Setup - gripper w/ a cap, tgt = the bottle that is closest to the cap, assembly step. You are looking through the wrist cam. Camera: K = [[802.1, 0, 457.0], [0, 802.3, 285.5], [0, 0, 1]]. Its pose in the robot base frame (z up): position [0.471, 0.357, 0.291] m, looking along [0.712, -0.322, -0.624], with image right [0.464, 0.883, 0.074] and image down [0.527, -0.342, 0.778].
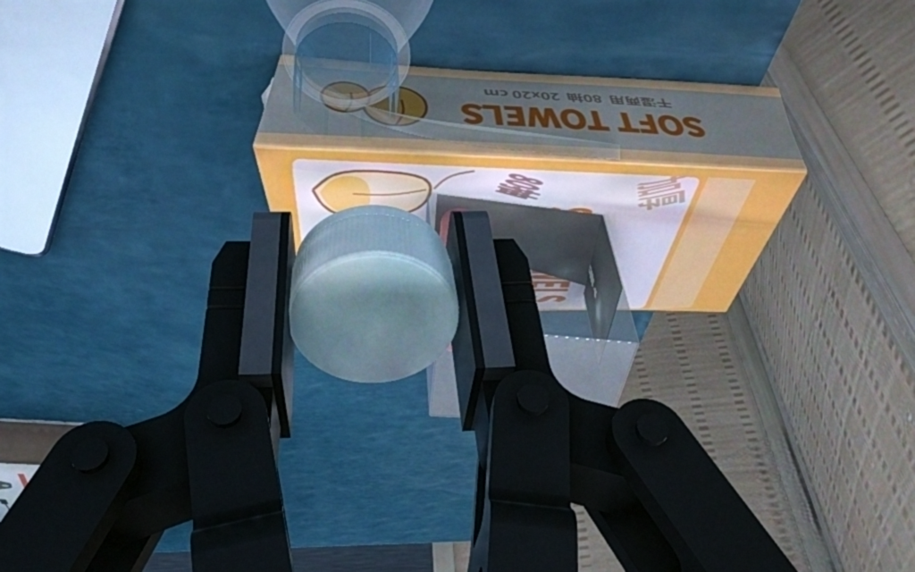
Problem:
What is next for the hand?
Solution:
Swing the cap's back end 14° further from the camera, pivoting on its leading end. Move the cap 6 mm to the left and 3 mm nearer to the camera. Then push it straight on.

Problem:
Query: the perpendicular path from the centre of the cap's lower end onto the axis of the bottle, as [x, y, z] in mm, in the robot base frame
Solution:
[-5.6, -3.3, 0.0]

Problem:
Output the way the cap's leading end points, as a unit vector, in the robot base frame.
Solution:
[0.20, -0.15, -0.97]

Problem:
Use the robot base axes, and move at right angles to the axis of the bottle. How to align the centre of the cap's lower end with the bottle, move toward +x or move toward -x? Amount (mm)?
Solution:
-x, 6 mm
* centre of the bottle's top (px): x=345, y=101
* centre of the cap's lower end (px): x=372, y=270
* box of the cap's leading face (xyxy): [294, 204, 449, 329]
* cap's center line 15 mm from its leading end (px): x=374, y=317
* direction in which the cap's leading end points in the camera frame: [-0.11, -0.60, 0.79]
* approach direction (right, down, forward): [-0.07, -0.78, 0.62]
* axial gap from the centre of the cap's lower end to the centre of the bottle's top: 49 mm
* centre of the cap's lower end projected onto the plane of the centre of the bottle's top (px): x=371, y=111
